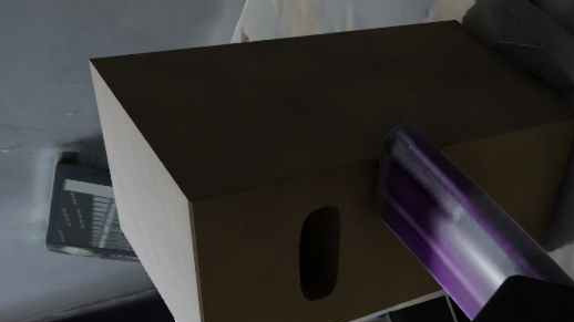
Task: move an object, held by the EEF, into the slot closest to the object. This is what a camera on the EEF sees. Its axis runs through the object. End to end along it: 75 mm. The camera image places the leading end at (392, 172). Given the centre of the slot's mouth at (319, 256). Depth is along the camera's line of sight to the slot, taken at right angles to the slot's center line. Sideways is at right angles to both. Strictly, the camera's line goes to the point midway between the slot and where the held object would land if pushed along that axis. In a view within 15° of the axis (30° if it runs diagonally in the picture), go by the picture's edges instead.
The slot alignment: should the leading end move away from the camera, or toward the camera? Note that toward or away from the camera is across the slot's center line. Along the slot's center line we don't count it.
away

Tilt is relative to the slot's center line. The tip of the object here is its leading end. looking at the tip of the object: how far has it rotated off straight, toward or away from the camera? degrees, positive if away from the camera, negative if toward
-3°

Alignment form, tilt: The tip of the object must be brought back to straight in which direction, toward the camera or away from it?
The tip must be brought back 3° away from the camera.
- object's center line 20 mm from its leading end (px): (449, 234)
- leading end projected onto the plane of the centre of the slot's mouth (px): (388, 167)
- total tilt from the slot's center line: 4°
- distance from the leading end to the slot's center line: 23.2 mm
